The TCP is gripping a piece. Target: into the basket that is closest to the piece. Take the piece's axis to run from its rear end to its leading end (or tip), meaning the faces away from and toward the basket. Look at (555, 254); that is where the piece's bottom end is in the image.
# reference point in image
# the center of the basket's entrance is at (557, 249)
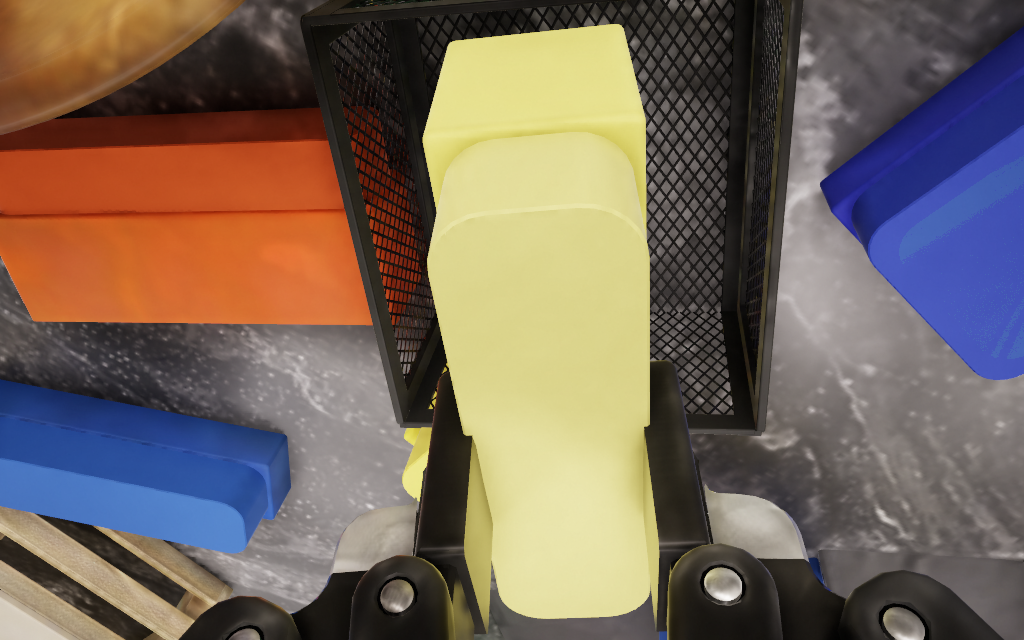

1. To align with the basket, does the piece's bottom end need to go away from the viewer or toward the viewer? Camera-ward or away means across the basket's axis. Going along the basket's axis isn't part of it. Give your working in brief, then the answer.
Leading end at (555, 254), basket at (557, 249)
Gap along the axis ≈ 11.9 mm
Pushed straight in, it lands at (560, 230)
Its miss has a component of 19.5 px toward the viewer
Scale that way ≈ 3.9 px/mm
Offset = 19.5 / 3.9 = 5.0 mm
Answer: Away
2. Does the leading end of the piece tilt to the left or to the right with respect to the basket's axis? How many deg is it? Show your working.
Leading end at (555, 254)
50 mm back along its center line: (559, 425)
If it were straight, that would be at (521, 399)
The difference has a component of 43.1 px to the right
At about 6.16 px/mm, that's 43.1 / 6.16 = 7.0 mm
Its rear end leans asin(7.0 / 50) = 8° that way, so its leading end points to the left
Answer: 8° left
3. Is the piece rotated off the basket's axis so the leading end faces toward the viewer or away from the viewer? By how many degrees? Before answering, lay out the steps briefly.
Leading end at (555, 254)
50 mm back along its center line: (559, 425)
If it were straight, that would be at (521, 399)
The difference has a component of 18.6 px away from the viewer
At about 4.72 px/mm, that's 18.6 / 4.72 = 3.9 mm
Its rear end leans asin(3.9 / 50) = 4° that way, so its leading end points toward the viewer
Answer: 4° toward
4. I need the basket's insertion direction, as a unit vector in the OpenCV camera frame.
[0.16, -0.54, 0.83]
